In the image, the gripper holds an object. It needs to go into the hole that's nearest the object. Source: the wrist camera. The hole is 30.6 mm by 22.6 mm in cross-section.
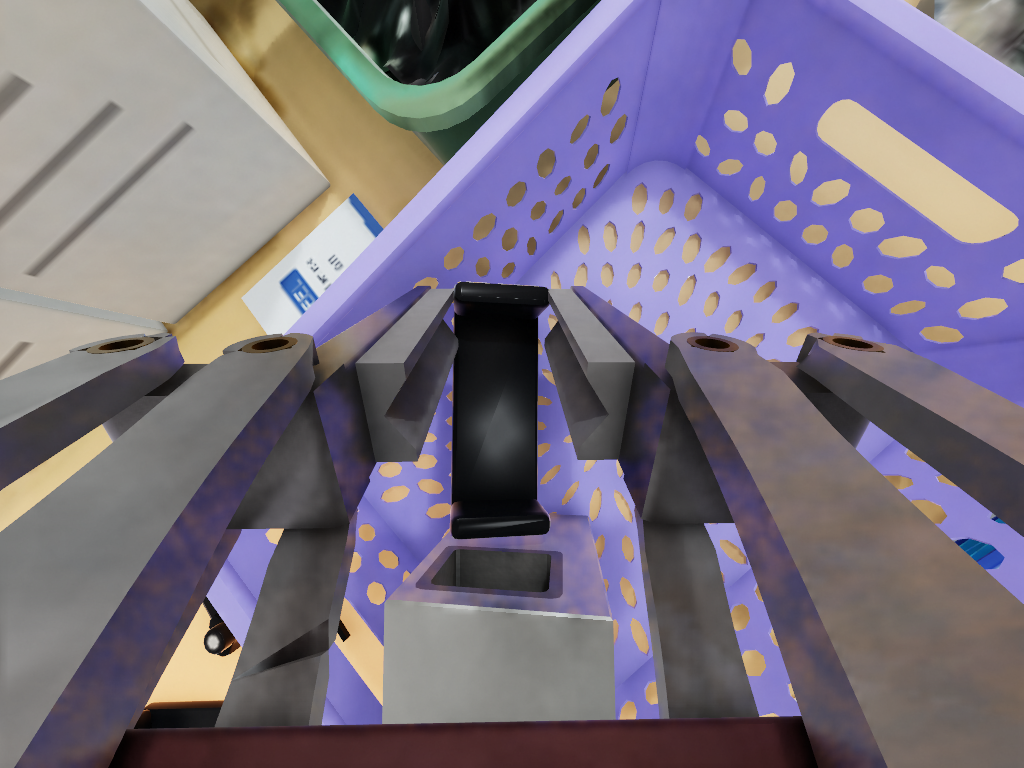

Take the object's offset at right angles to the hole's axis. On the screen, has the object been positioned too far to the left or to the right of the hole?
It has been positioned too far to the right.

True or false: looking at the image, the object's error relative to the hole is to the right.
True

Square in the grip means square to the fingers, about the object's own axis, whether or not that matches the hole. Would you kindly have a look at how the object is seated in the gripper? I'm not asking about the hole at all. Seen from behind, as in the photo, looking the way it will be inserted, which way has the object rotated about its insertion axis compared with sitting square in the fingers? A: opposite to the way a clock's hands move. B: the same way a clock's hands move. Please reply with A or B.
A

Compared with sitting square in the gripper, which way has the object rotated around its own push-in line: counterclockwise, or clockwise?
It has rotated counterclockwise, by 8 degrees.

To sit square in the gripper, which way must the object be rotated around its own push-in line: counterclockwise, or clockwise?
It must be rotated clockwise, by 8 degrees.

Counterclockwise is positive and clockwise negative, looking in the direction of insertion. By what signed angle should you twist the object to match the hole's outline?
-17°

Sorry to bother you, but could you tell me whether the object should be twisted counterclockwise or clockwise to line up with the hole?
Clockwise

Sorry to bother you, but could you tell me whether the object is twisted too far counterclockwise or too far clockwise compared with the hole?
Counterclockwise

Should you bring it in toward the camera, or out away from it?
In toward the camera
